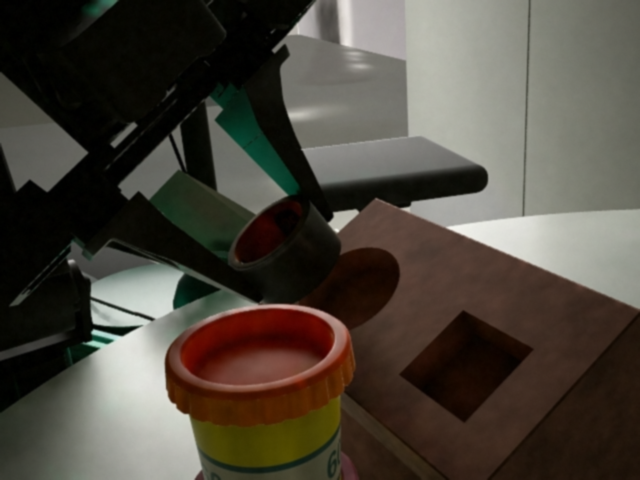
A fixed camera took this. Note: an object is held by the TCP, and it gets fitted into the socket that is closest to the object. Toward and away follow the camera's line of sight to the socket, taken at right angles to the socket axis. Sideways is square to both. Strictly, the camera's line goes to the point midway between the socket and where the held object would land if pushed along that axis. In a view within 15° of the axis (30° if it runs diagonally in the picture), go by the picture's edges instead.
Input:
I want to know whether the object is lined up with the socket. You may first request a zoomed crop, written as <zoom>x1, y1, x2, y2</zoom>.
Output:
<zoom>170, 140, 450, 420</zoom>
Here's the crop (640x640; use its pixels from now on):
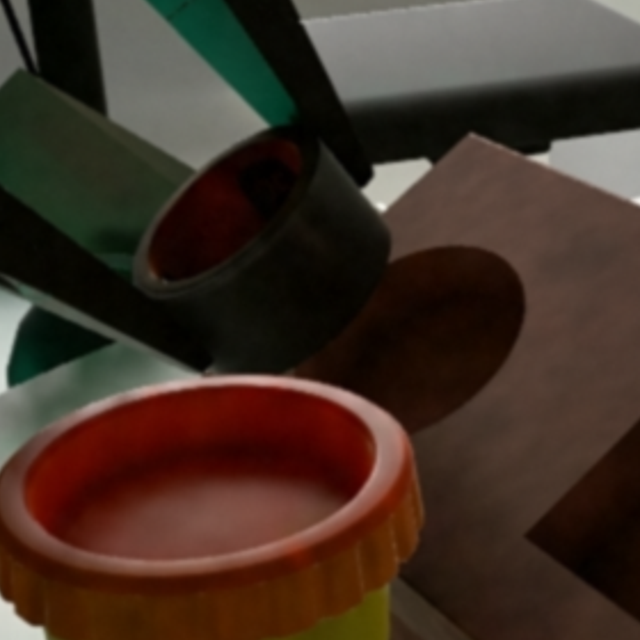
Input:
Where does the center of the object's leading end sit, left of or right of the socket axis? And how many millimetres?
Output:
left, 12.9 mm
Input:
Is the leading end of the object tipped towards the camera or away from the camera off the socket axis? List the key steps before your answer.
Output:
If it were straight, the object would be seen about 55° from end-on
It's seen about 61° from end-on
Its tail end leans 61 - 55 = 6° away from the camera, so its leading end points towards the camera
=> towards
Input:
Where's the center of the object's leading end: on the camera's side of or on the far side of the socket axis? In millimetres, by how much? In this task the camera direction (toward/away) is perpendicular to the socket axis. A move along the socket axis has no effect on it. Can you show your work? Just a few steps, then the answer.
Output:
Leading end at [298, 295], socket at [406, 340]
Gap along the axis ≈ 13.4 mm
Pushed straight in, it lands at [328, 339]
Its miss has a component of 44.2 px away from the camera
Scale that way ≈ 3.01 px/mm
Offset = 44.2 / 3.01 = 14.7 mm
=> far side, 14.7 mm
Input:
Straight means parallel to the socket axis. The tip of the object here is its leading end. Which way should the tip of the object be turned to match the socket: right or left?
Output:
Left
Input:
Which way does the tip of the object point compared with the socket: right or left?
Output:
Right
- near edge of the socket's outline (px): [457, 411]
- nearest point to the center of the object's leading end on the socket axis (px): [376, 294]
